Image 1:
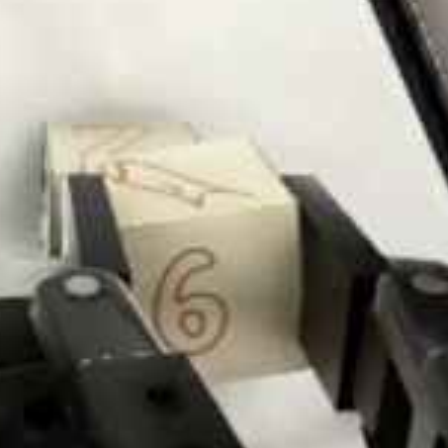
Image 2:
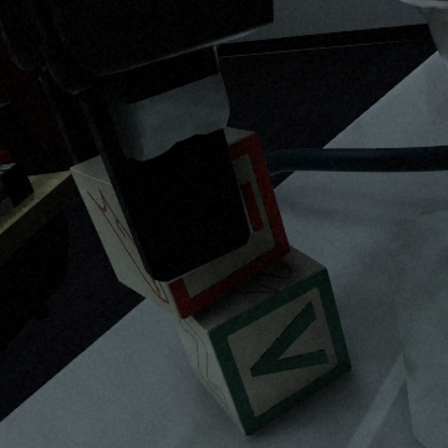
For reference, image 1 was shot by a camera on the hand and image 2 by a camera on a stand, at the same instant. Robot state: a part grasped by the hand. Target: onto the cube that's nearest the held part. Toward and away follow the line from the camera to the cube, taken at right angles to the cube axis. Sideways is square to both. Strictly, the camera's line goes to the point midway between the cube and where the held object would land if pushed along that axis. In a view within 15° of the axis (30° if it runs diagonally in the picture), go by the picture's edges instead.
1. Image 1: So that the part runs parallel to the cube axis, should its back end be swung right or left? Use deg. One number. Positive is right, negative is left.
0
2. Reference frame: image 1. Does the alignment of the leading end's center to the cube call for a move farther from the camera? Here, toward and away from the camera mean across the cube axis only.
yes
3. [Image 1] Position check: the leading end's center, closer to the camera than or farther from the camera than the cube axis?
closer
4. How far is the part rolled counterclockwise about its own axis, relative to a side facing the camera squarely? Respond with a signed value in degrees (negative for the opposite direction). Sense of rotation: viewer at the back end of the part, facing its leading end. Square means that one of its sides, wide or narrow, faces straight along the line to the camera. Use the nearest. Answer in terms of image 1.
-15
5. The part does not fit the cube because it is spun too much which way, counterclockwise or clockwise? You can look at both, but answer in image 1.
counterclockwise
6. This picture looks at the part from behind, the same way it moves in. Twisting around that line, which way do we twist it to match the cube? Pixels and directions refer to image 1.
Clockwise.
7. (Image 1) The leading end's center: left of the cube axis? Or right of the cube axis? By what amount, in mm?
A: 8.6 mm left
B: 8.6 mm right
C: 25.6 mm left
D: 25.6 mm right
B
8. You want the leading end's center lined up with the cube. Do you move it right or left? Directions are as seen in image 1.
left
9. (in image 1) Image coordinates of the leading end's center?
(172, 222)
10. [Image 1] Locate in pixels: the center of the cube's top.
(130, 244)
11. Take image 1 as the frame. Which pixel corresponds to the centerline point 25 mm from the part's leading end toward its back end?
(200, 288)
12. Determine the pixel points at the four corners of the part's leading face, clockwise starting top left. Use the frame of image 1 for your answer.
(79, 160), (248, 135), (261, 282), (100, 306)
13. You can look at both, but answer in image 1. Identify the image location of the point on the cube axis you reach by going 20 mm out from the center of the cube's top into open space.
(147, 297)
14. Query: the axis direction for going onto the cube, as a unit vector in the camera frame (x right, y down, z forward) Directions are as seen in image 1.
[-0.01, -0.29, 0.96]
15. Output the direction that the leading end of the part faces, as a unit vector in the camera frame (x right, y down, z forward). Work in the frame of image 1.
[-0.01, -0.28, 0.96]
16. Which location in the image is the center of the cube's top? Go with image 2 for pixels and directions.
(238, 273)
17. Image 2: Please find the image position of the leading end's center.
(203, 266)
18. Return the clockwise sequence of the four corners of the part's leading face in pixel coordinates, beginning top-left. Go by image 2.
(117, 281), (219, 224), (292, 252), (182, 321)
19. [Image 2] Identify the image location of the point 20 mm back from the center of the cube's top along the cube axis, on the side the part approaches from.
(213, 195)
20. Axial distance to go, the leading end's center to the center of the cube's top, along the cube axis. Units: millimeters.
1.7 mm
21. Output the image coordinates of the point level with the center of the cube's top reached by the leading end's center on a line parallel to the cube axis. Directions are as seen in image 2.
(205, 272)
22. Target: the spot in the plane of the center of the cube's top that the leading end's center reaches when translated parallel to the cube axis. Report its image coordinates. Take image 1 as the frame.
(170, 218)
